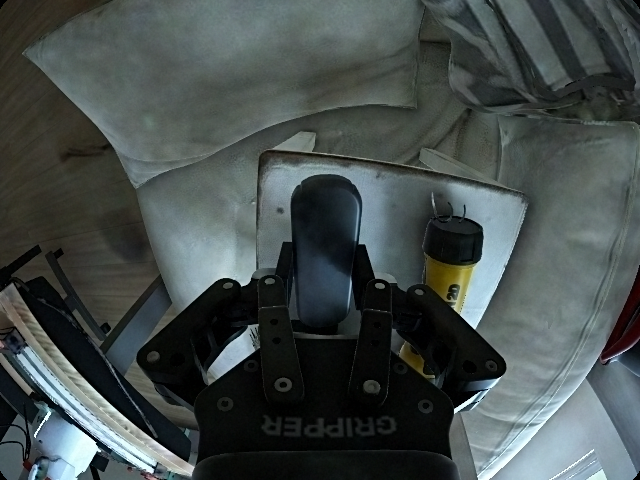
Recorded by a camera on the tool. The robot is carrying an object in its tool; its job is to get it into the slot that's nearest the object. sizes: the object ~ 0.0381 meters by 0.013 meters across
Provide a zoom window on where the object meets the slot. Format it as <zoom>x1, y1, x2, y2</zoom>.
<zoom>160, 150, 460, 450</zoom>
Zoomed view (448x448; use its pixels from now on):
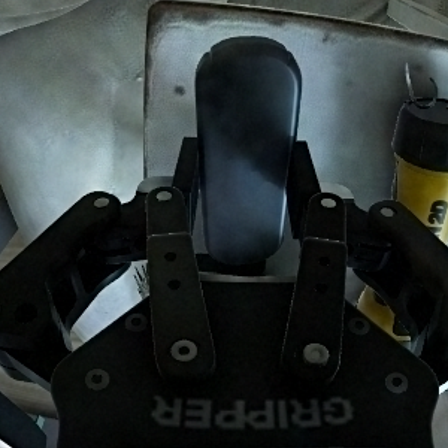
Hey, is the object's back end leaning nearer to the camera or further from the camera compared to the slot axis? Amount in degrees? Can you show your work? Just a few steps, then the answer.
If it were straight, the object would be seen about 47° from end-on
It's seen about 39° from end-on
Its back end leans 47 - 39 = 8° nearer to the camera, so its leading end points further from the camera
So: nearer, 8°
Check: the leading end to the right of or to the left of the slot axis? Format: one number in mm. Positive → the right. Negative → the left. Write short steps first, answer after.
Leading end at [243, 257], slot at [227, 263]
Gap along the axis ≈ 4.1 mm
Pushed straight in, it lands at [243, 262]
Its miss has a component of 16.1 px to the right
Scale that way ≈ 1.97 px/mm
Offset = 16.1 / 1.97 = 8.2 mm
So: 8.2
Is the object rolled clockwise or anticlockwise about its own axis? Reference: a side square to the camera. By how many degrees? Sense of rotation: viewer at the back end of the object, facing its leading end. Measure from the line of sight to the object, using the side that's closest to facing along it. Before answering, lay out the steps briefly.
Across its leading end, its midline runs from [224, 258] to [261, 255]
Square to the camera, that would run from [224, 256] to [261, 257]
So it's rolled about 8° anticlockwise
So: anticlockwise, 8°
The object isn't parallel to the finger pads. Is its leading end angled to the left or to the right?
right
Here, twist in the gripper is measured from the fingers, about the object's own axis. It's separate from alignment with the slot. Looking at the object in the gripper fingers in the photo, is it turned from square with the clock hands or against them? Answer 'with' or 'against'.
against
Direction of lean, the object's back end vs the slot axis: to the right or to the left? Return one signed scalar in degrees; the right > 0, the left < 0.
4
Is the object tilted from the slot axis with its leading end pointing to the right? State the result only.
no
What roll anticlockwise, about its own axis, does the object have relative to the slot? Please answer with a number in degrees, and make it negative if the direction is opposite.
14
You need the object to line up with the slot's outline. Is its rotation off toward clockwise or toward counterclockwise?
It's off toward counterclockwise.
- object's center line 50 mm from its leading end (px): [245, 182]
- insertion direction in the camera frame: [0.07, 0.90, 0.43]
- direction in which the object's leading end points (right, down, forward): [-0.02, 0.83, 0.56]
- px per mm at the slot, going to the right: 2.0
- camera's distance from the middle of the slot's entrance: 21.0 cm
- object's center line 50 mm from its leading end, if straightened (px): [235, 172]
